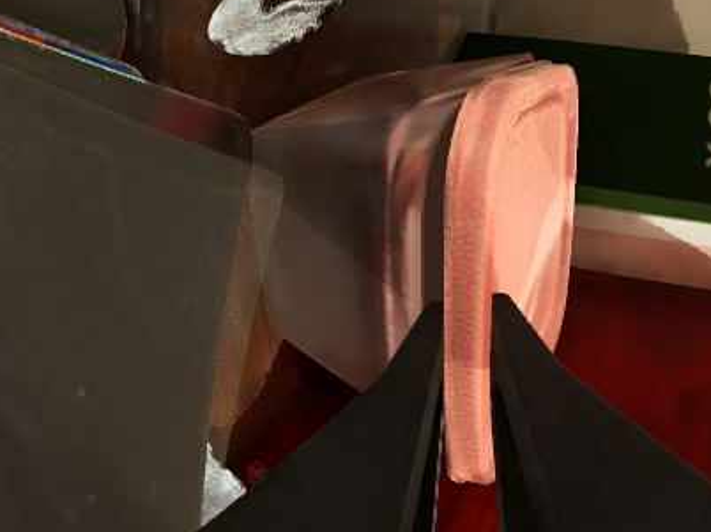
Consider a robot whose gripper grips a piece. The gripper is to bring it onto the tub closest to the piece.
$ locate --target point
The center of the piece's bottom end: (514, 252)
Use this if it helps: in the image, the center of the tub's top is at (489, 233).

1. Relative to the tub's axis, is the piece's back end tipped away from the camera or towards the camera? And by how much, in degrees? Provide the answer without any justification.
Towards, 1.7°
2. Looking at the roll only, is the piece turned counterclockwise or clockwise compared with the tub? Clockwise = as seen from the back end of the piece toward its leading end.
Clockwise
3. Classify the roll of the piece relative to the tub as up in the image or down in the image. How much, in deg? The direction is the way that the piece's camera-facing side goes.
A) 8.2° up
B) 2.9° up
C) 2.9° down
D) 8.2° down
A
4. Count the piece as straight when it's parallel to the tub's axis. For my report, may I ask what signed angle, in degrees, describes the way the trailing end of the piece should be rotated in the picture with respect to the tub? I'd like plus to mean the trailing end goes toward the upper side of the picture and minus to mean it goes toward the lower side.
-3.9°
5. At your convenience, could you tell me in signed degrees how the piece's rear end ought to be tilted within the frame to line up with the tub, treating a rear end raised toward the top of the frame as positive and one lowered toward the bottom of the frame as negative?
-3.9°
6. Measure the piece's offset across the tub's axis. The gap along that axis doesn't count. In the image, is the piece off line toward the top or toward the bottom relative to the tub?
Toward the bottom
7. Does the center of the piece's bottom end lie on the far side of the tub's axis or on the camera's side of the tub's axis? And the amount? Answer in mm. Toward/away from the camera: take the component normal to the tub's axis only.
Camera's side, 5 mm
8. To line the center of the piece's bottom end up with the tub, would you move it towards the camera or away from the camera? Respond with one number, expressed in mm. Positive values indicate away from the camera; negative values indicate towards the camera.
5
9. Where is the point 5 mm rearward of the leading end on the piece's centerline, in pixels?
(531, 254)
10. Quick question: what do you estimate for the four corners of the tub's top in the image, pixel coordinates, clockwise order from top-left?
(420, 132), (539, 42), (520, 278), (423, 462)
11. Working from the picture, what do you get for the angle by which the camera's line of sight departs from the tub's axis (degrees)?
76.1°
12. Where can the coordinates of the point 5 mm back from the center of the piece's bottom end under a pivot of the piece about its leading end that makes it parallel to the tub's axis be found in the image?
(531, 255)
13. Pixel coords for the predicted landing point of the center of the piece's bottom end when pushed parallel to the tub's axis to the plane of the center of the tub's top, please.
(482, 245)
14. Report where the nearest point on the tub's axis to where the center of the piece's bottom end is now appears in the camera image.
(520, 239)
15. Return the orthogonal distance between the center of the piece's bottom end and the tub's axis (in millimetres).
7 mm
